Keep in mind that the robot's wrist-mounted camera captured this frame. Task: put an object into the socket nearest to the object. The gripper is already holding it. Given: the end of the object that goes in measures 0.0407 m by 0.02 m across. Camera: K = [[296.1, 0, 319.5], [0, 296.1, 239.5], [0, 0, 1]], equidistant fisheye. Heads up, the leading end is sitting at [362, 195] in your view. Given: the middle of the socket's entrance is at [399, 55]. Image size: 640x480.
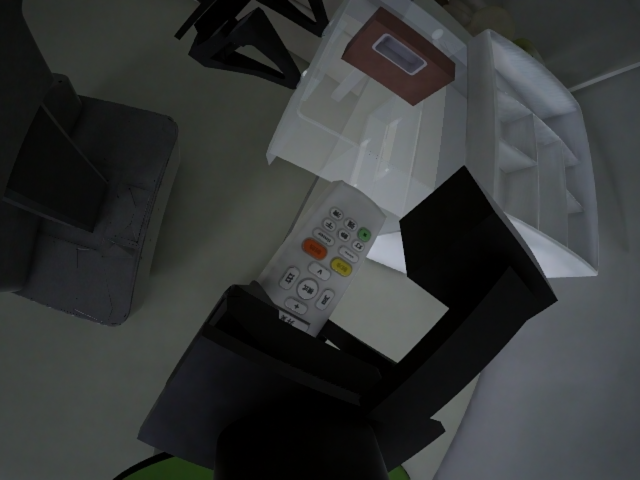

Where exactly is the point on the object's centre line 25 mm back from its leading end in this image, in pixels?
[340, 228]
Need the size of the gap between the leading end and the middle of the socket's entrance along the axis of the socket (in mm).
143.6 mm
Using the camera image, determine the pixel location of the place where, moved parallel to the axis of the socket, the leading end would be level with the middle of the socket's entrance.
[400, 54]
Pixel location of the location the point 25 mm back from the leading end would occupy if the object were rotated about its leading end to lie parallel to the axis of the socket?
[351, 232]
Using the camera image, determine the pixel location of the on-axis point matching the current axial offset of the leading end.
[361, 195]
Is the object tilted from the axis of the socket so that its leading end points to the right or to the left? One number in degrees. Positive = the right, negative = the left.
17
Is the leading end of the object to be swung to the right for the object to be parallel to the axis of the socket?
No
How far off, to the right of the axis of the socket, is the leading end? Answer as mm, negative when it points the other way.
0.5
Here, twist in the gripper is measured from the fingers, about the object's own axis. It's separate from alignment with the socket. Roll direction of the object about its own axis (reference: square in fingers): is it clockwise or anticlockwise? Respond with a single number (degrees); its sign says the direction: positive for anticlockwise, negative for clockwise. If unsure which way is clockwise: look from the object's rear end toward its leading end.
-2
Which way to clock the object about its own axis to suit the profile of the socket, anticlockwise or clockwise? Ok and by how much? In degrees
0°
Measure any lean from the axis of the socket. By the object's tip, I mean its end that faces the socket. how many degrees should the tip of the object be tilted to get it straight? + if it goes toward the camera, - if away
-9°
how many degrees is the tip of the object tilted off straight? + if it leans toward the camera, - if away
+9°
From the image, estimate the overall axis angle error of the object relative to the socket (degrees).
19°
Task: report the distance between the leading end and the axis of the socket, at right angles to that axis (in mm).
0.6 mm
